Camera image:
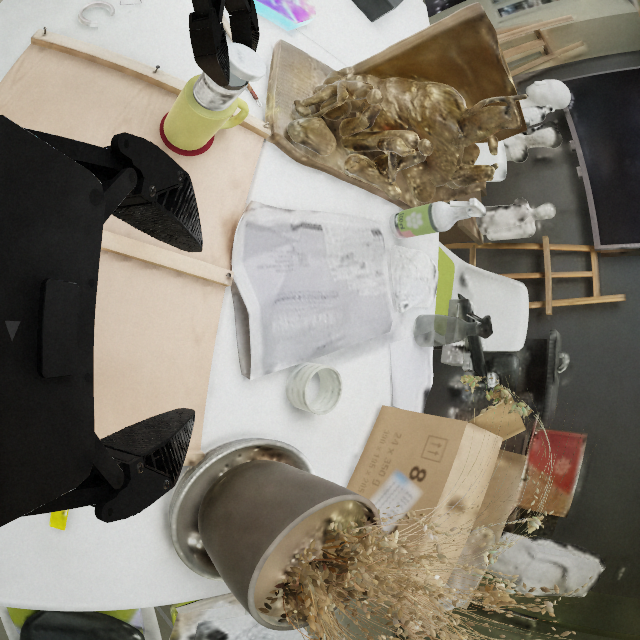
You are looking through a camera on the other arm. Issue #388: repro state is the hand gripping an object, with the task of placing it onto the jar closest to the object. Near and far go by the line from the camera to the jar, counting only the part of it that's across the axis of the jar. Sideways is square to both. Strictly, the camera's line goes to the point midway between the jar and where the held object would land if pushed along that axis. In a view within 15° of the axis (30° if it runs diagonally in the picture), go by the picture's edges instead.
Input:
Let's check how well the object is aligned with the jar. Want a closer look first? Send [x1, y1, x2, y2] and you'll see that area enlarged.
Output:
[180, 10, 280, 110]
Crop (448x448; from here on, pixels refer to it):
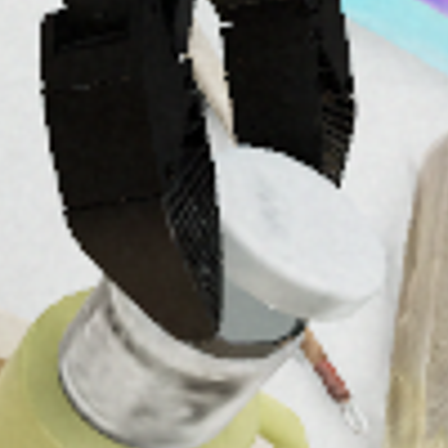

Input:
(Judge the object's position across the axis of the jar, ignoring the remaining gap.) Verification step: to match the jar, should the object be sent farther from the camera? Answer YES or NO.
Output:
NO

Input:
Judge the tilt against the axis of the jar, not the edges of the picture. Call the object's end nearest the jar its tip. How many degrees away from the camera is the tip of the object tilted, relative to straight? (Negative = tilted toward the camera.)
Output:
-12°

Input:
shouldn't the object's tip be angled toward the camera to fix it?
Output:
no

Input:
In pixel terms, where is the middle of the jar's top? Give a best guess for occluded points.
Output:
[231, 272]

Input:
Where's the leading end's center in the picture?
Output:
[275, 244]

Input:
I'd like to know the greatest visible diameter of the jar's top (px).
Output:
187 px

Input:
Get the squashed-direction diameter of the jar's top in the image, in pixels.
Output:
128 px

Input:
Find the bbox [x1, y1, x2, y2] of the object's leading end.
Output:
[181, 170, 364, 322]

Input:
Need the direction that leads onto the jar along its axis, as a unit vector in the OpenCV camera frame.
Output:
[-0.66, 0.00, 0.75]

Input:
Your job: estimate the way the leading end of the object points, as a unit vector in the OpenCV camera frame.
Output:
[-0.72, 0.18, 0.67]

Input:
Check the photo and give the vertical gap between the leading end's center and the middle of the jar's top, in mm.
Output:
14.3 mm

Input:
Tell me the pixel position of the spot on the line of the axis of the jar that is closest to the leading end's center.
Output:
[257, 242]

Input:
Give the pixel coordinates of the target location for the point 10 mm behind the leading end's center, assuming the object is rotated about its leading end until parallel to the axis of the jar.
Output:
[294, 222]

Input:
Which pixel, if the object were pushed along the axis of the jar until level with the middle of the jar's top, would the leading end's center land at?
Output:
[249, 273]
